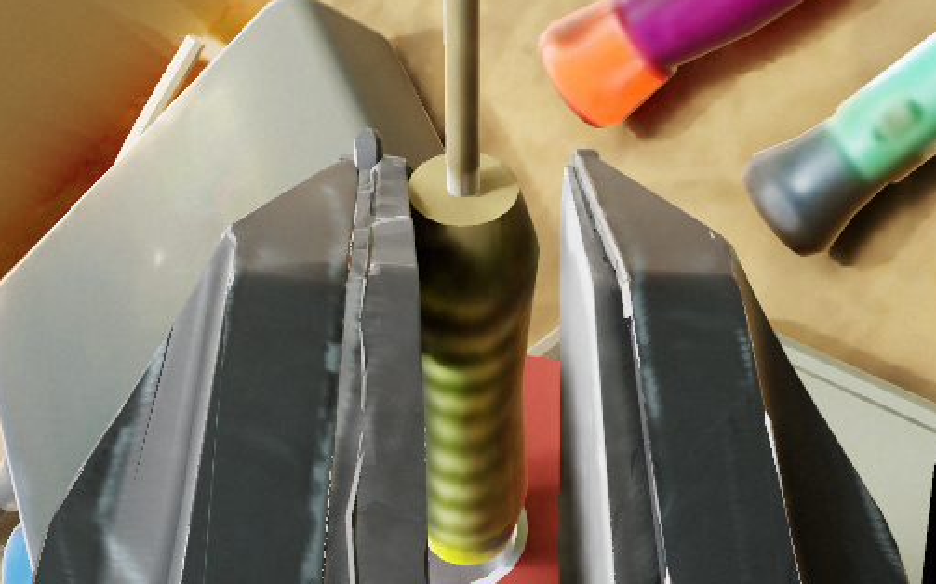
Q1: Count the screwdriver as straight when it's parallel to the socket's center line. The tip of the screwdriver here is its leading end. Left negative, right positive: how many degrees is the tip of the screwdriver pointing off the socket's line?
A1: -2°

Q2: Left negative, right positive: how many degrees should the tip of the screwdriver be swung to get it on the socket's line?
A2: 2°

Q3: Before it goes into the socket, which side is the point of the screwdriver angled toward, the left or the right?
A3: It's angled toward the left.

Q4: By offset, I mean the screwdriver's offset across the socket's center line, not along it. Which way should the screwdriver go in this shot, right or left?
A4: It should go left.

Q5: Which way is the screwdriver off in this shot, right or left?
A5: It's off to the right.
